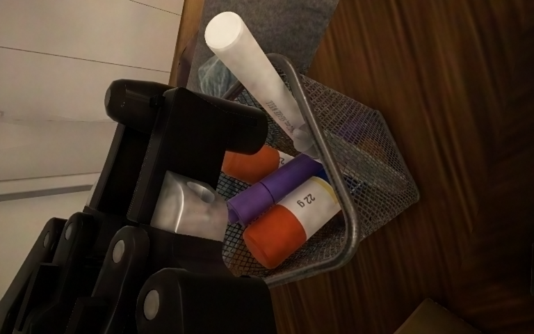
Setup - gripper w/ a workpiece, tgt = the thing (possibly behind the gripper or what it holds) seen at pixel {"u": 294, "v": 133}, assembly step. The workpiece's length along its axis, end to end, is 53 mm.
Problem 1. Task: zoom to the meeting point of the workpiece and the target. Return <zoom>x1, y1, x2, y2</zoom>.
<zoom>220, 70, 330, 180</zoom>
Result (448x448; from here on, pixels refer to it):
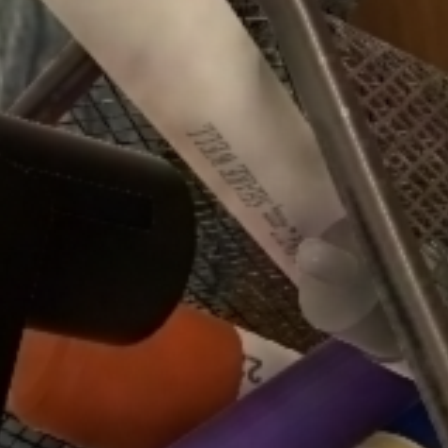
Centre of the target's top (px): (303, 256)
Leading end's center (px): (132, 251)
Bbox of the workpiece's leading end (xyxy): [73, 155, 198, 347]
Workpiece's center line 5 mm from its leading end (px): (91, 241)
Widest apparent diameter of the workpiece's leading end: 195 px
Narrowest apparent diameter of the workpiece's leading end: 120 px
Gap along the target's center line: 24.9 mm
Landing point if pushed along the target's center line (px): (304, 255)
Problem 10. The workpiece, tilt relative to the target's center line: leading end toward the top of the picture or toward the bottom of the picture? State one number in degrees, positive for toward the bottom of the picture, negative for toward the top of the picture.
9
